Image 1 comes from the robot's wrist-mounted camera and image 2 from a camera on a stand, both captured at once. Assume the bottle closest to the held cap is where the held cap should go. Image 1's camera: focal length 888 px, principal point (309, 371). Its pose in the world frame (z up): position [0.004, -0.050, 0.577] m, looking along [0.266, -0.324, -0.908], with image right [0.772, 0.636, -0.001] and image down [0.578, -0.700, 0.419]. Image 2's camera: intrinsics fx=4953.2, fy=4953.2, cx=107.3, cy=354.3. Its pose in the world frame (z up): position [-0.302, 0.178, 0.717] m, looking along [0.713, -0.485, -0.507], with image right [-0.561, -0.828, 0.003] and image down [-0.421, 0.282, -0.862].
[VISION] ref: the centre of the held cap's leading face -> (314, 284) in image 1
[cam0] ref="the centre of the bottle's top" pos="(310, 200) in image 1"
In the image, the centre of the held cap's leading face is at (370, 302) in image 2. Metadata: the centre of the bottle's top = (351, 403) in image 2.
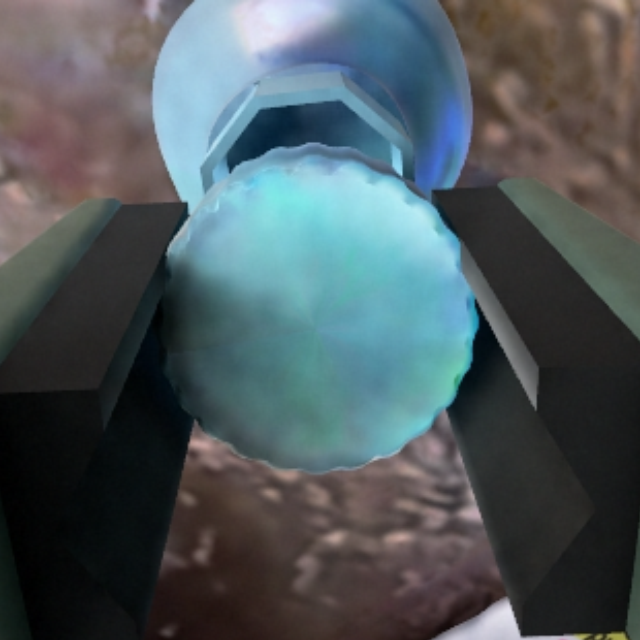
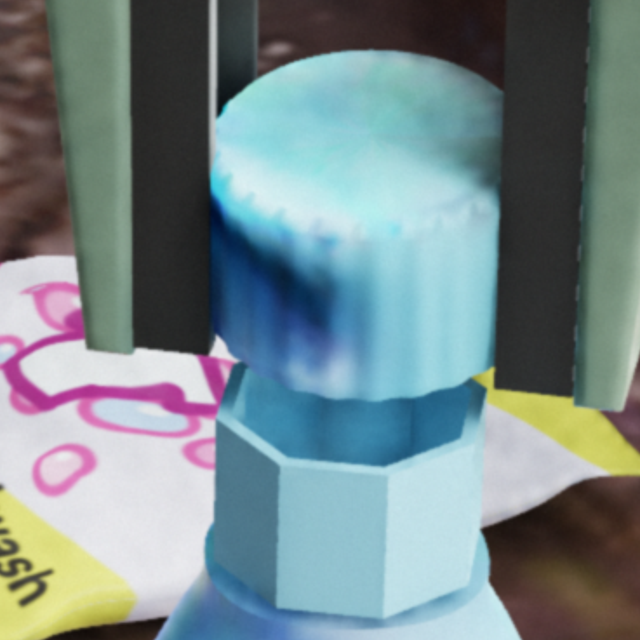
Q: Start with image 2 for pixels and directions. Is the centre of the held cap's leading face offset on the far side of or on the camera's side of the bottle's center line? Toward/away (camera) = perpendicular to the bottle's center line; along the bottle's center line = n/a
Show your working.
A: Image 2: leading end at (370, 302), bottle at (351, 403)
Image 1: leading end at (314, 284), bottle at (310, 200)
Let g be the gap along the axis, d the offset away from image 2's camera, and s the offset to the right in image 2
s ≈ 1.4 mm
In image 2 it looks 9.7 mm out along the axis: 0.86 g + 0.51 d = 9.7
In image 1 it looks 9.6 mm out along the axis: 0.24 g + 0.95 d + 0.22 s = 9.6
Solving: g = 6.4 mm, d = 8.2 mm
=> far side
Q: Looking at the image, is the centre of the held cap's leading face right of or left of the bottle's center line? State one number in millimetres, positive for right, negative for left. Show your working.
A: Leading end at (370, 302), bottle at (351, 403)
Gap along the axis ≈ 6.4 mm
Pushed straight on, it lands at (368, 360)
Its miss has a component of 15.0 px right
Scale that way ≈ 10.4 px/mm
Offset = 15.0 / 10.4 = 1.4 mm
=> 1.4
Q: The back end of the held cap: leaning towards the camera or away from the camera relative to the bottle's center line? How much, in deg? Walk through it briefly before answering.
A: Leading end at (370, 302)
10 mm back along its center line: (369, 218)
If it were straight, that would be at (373, 211)
The difference has a component of 5.9 px towards the camera
At about 5.06 px/mm, that's 5.9 / 5.06 = 1.2 mm
Its back end leans asin(1.2 / 10) = 7° that way, so its leading end points away from the camera
=> 7 degrees towards
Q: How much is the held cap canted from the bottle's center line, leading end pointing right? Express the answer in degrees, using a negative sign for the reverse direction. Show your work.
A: Leading end at (370, 302)
10 mm back along its center line: (369, 218)
If it were straight, that would be at (373, 211)
The difference has a component of 3.6 px left
At about 10.52 px/mm, that's 3.6 / 10.52 = 0.3 mm
Its back end leans asin(0.3 / 10) = 2° that way, so its leading end points right
=> 2
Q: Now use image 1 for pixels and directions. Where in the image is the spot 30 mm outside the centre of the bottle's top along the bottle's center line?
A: (310, 284)
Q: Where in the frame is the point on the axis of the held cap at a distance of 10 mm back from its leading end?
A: (315, 305)
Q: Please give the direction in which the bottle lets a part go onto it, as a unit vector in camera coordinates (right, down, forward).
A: [0.00, -0.42, 0.91]
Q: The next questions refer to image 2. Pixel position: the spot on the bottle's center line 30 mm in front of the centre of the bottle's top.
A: (360, 124)
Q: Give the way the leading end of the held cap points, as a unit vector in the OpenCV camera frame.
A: [0.04, 0.80, 0.60]
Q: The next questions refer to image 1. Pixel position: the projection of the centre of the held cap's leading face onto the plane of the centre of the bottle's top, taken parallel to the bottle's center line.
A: (314, 267)
